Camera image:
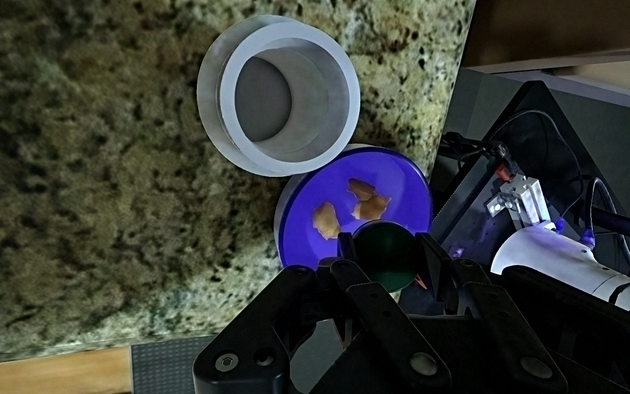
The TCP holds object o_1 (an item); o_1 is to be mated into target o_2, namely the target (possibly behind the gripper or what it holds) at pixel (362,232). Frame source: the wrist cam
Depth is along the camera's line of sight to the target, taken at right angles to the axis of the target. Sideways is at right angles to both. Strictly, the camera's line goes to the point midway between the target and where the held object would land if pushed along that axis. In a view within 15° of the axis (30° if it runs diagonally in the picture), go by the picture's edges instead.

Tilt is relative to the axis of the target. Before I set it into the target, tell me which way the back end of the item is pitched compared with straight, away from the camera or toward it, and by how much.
Toward the camera by 24°
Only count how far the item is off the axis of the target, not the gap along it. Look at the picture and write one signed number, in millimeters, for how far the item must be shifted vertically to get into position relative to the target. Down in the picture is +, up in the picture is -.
-1.6 mm
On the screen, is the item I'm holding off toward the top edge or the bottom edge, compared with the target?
bottom
